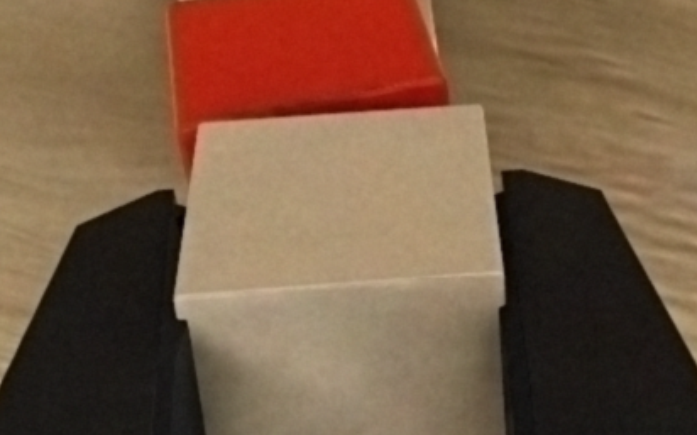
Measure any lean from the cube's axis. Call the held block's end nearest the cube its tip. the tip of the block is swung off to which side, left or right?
right
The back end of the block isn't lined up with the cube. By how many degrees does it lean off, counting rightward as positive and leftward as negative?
-7°
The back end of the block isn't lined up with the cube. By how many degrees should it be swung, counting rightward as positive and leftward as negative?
+7°
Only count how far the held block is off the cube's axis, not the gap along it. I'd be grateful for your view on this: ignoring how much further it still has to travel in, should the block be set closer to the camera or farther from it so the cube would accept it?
farther
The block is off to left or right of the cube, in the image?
Right
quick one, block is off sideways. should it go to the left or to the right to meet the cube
to the left
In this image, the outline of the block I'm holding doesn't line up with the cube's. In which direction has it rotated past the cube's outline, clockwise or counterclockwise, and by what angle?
Clockwise, 4°.
